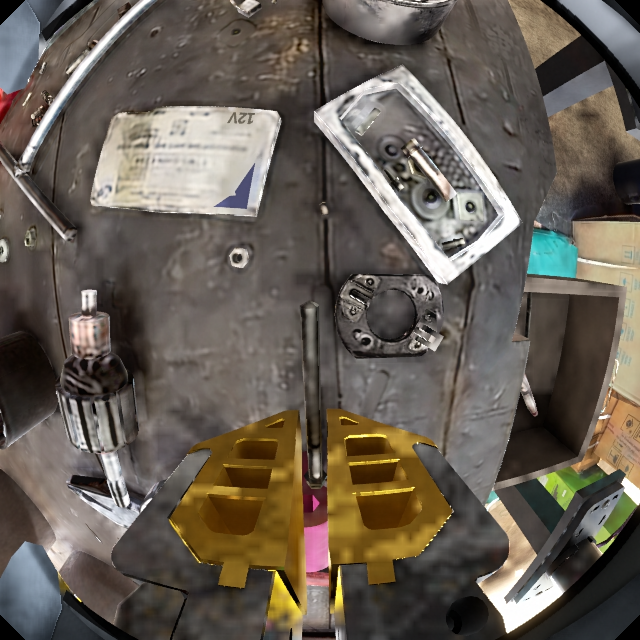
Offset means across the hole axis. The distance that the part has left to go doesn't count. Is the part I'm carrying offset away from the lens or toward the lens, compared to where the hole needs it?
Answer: It's offset away from the lens.
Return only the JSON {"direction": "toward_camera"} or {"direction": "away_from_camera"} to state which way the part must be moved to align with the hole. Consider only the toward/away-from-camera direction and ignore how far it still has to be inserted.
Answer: {"direction": "toward_camera"}
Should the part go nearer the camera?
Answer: Yes
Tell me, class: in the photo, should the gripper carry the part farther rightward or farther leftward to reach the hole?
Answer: It should carry it farther leftward.
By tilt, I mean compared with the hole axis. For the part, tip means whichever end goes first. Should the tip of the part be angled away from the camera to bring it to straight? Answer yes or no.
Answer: no
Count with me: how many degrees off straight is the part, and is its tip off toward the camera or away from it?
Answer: 10 degrees, away from the camera.
